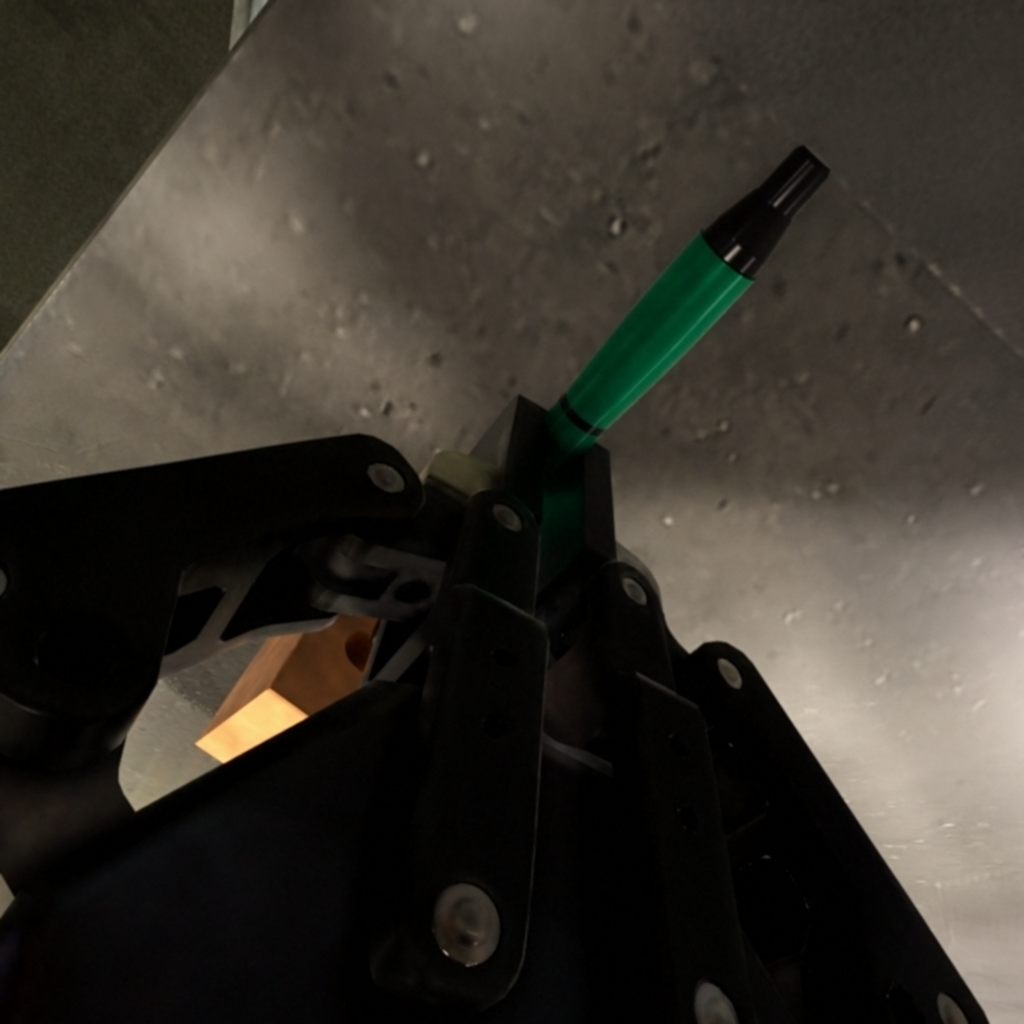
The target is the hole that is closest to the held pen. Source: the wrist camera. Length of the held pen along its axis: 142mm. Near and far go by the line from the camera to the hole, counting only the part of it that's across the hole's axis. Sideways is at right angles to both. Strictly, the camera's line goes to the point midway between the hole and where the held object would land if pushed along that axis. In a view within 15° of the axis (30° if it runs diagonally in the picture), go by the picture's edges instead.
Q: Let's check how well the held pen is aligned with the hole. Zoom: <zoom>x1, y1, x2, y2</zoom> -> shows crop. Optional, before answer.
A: <zoom>310, 620, 410, 720</zoom>
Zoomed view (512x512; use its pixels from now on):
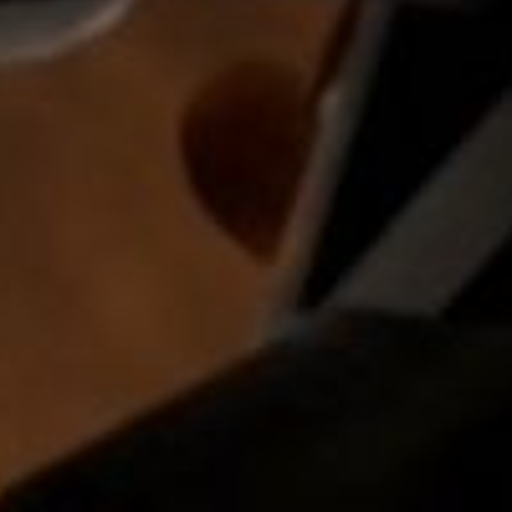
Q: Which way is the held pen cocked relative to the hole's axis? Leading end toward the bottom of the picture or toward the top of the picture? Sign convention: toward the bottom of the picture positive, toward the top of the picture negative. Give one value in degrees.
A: 8
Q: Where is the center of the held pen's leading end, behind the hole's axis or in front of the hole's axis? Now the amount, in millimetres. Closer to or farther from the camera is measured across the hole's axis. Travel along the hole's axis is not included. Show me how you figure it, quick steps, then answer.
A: Leading end at (333, 109), hole at (273, 162)
Gap along the axis ≈ 2.5 mm
Pushed straight in, it lands at (305, 129)
Its miss has a component of 45.1 px away from the viewer
Scale that way ≈ 15.79 px/mm
Offset = 45.1 / 15.79 = 2.9 mm
Answer: behind, 2.9 mm
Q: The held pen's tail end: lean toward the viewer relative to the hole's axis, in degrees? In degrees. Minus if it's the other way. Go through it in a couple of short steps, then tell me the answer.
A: Leading end at (333, 109)
10 mm back along its center line: (425, 9)
If it were straight, that would be at (448, 28)
The difference has a component of 6.2 px toward the viewer
At about 15.44 px/mm, that's 6.2 / 15.44 = 0.4 mm
Its tail end leans asin(0.4 / 10) = 2° that way, so its leading end points away from the viewer
Answer: 2
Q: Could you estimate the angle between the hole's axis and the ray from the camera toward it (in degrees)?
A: 40 degrees
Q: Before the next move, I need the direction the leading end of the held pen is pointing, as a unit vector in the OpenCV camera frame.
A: [-0.55, 0.59, 0.59]
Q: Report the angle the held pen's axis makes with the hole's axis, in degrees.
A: 8 degrees
